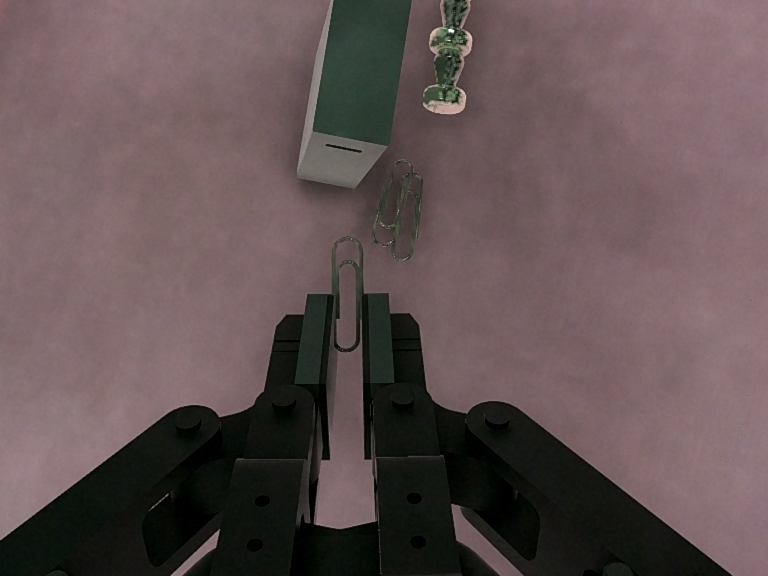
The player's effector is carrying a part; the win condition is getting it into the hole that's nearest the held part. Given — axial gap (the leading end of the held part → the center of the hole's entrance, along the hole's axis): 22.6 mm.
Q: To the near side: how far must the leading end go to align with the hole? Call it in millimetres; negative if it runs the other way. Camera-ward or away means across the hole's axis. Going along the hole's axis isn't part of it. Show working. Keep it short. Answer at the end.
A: Leading end at (347, 236), hole at (343, 148)
Gap along the axis ≈ 22.6 mm
Pushed straight in, it lands at (361, 146)
Its miss has a component of 4.6 px to the near side
Scale that way ≈ 0.97 px/mm
Offset = 4.6 / 0.97 = 4.7 mm
Final answer: -4.7
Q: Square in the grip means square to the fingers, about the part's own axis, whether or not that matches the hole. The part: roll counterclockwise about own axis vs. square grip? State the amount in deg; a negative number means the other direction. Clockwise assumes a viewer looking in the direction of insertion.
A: +5
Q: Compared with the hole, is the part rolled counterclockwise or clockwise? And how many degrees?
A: counterclockwise, 15°
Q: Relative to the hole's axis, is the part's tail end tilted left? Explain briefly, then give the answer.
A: Leading end at (347, 236)
20 mm back along its center line: (347, 317)
If it were straight, that would be at (334, 317)
The difference has a component of 13.1 px right
At about 4.13 px/mm, that's 13.1 / 4.13 = 3.2 mm
Its tail end leans asin(3.2 / 20) = 9° that way, so its leading end points left
Final answer: no
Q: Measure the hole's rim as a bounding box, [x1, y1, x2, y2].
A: [325, 144, 362, 152]
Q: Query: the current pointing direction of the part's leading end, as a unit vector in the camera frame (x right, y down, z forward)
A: [-0.01, -0.99, 0.13]
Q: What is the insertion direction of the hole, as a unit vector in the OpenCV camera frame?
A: [0.15, -0.99, 0.08]
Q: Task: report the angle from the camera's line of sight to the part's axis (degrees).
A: 79°
